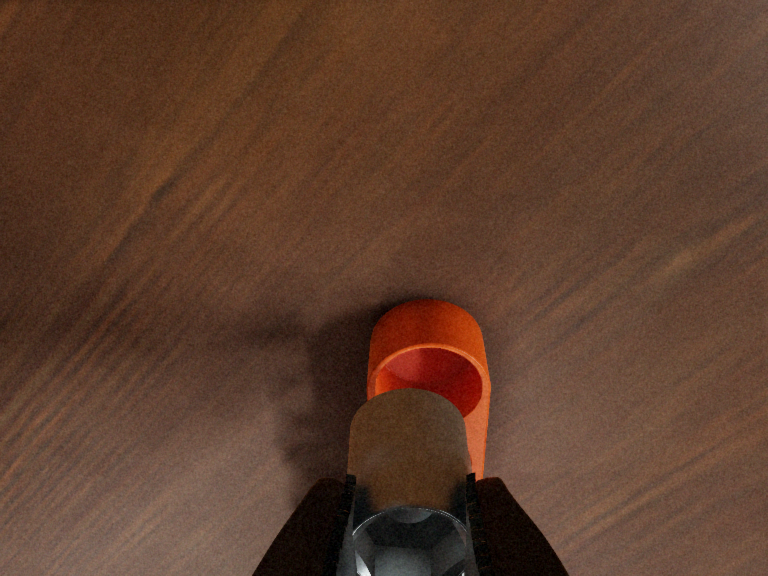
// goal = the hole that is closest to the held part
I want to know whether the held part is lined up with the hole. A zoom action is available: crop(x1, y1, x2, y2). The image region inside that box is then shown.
crop(190, 226, 540, 576)
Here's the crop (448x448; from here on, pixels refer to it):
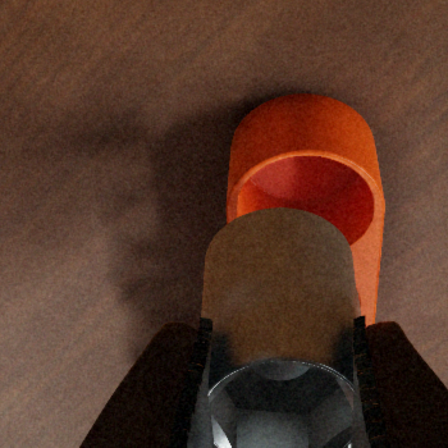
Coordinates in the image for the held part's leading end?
(278, 261)
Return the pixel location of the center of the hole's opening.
(305, 209)
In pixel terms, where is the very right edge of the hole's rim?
(374, 207)
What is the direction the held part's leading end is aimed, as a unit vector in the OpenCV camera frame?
[0.00, -0.54, 0.84]
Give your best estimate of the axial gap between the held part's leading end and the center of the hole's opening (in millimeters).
11.5 mm
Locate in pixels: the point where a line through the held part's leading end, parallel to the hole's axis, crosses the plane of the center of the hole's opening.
(277, 190)
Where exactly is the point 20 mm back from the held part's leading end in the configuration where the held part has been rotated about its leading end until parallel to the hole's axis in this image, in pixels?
(280, 418)
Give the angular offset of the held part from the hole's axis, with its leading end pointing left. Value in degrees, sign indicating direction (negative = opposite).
1
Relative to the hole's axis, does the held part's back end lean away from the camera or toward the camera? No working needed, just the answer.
Toward
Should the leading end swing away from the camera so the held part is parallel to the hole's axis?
No
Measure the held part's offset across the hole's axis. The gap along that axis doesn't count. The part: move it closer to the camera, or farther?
Farther
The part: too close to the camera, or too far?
Too close
